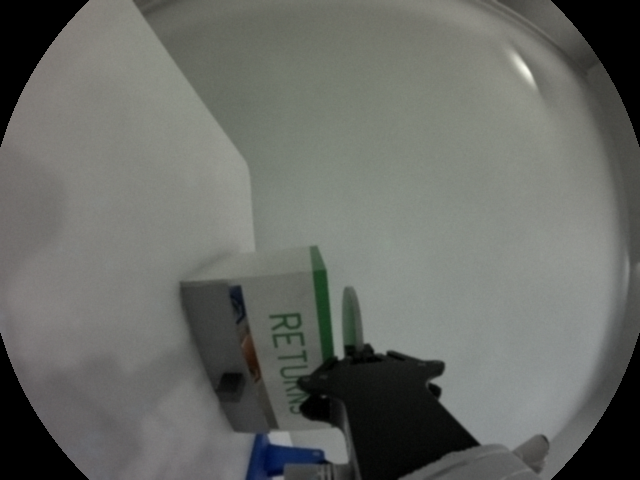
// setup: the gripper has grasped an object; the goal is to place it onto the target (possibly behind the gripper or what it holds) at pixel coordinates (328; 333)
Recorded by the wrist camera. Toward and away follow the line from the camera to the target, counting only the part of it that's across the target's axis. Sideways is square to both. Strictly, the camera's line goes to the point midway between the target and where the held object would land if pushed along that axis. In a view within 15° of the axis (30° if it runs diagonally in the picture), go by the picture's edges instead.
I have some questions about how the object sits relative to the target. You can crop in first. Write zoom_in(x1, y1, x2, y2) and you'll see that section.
zoom_in(170, 100, 550, 480)
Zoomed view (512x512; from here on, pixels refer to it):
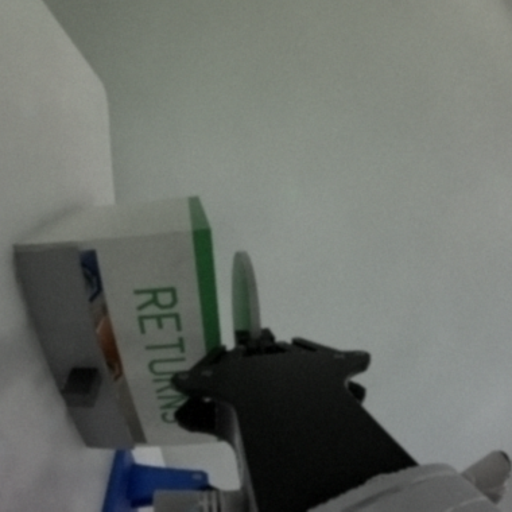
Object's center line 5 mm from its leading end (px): [246, 319]
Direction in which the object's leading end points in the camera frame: [-1.00, 0.04, -0.02]
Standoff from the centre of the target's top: 17.8 mm
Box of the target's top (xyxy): [198, 195, 230, 441]
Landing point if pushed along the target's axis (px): [215, 323]
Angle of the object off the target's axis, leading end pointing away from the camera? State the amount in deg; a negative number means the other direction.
0
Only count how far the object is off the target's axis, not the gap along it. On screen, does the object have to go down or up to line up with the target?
Up
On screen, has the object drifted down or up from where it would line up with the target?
Down
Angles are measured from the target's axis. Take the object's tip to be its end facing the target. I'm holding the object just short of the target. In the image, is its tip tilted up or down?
Up
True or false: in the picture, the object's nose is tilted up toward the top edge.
True
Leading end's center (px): [239, 319]
